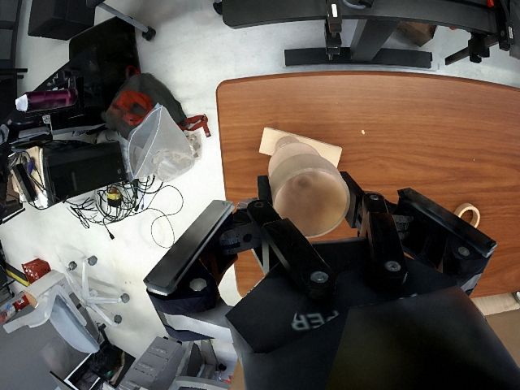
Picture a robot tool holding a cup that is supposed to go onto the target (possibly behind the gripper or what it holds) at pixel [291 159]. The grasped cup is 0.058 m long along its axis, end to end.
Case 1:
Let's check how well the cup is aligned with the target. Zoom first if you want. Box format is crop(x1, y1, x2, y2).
crop(240, 120, 340, 220)
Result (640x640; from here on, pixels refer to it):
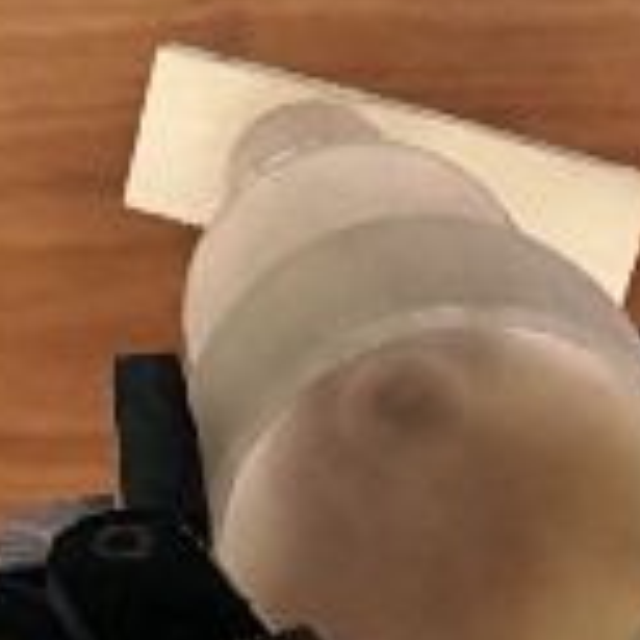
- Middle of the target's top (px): (330, 251)
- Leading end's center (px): (357, 302)
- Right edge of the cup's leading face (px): (526, 295)
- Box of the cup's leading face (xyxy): [183, 135, 525, 457]
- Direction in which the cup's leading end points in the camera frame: [-0.03, -0.47, 0.88]
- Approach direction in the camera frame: [0.24, -0.29, 0.93]
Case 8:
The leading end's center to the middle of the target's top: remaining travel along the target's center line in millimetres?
Unclear from nearly end-on: about 14 to 38 mm. A side view would help.
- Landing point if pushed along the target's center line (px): (384, 256)
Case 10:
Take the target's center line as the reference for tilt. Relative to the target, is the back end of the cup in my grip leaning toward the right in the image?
Yes
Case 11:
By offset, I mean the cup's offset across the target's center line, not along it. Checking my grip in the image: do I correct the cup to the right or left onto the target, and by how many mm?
Left, 7.6 mm
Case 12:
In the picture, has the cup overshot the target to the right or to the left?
It has overshot to the right.
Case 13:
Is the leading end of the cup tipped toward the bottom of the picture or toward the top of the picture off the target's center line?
Up
